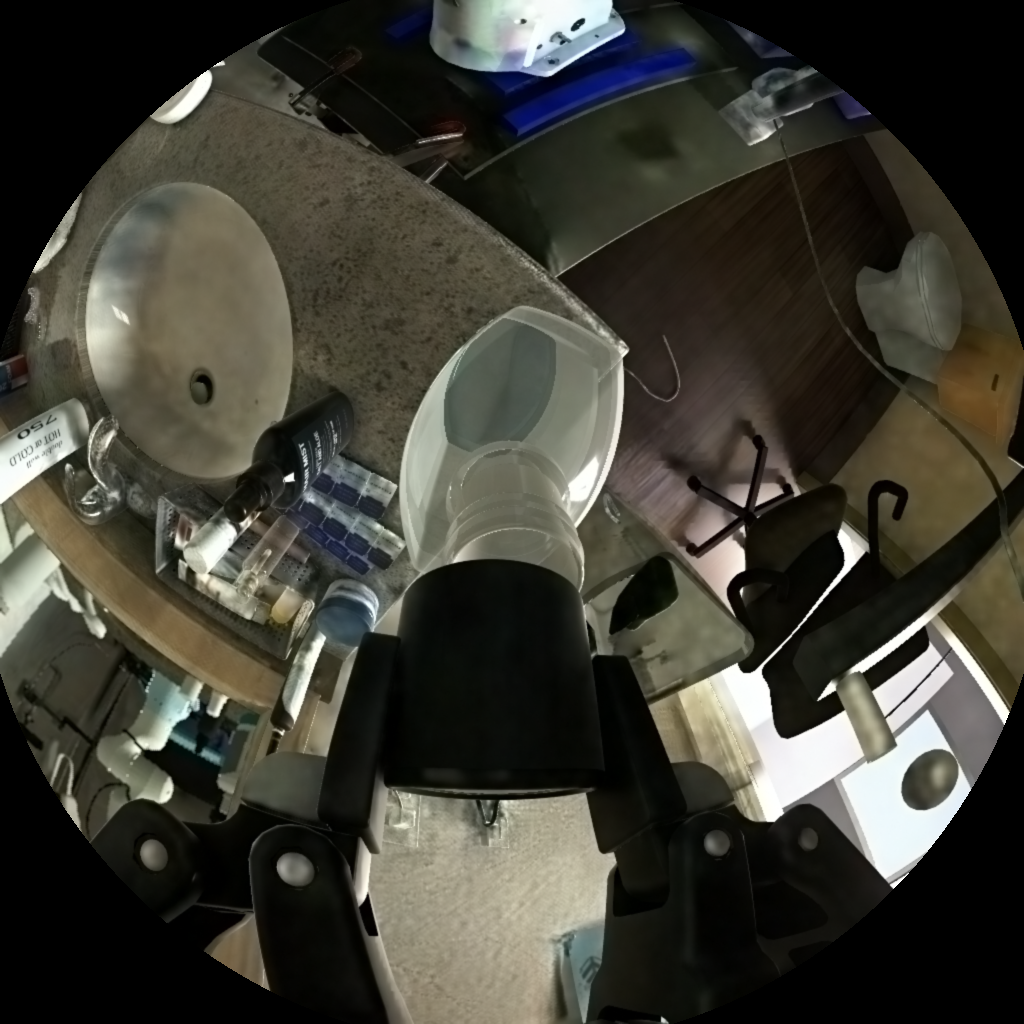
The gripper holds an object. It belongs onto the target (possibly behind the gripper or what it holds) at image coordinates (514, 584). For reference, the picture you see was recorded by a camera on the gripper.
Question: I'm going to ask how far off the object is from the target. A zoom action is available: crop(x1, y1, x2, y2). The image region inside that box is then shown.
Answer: crop(220, 430, 690, 900)
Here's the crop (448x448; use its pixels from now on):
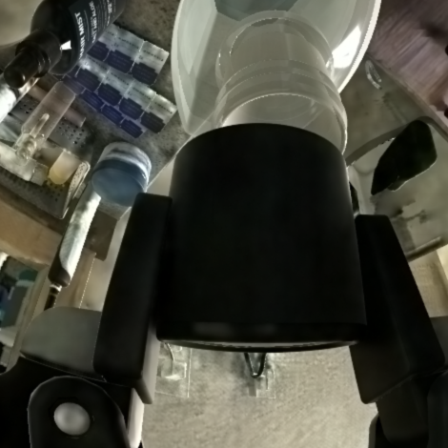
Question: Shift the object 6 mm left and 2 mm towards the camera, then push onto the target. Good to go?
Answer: No. That move goes the wrong way. Swing the object's back end 2 degrees right and 12 degrees towards the camera, pivoting on its leading end. Shift the object 6 mm right and 2 mm towards the camera. Then slide it straight on.
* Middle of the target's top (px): x=280, y=146
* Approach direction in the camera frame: [-0.05, -0.51, 0.86]
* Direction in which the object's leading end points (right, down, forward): [-0.02, -0.68, 0.73]
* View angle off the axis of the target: 42 degrees
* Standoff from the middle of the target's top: 7 mm
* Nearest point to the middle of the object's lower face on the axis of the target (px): x=282, y=167
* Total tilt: 13 degrees
